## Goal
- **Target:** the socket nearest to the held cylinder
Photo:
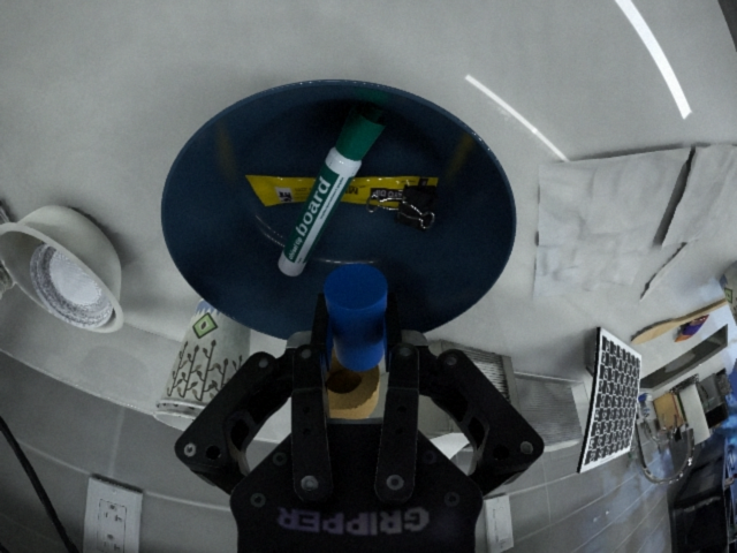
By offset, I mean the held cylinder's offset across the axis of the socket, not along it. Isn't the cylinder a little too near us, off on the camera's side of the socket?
Yes
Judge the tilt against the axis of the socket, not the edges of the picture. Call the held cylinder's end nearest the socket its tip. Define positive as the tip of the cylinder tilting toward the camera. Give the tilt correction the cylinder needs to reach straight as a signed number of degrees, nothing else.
-4
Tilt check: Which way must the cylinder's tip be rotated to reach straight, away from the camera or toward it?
The tip must be rotated 4° away from the camera.
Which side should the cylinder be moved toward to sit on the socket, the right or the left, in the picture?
left
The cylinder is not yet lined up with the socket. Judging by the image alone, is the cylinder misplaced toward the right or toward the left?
Toward the right
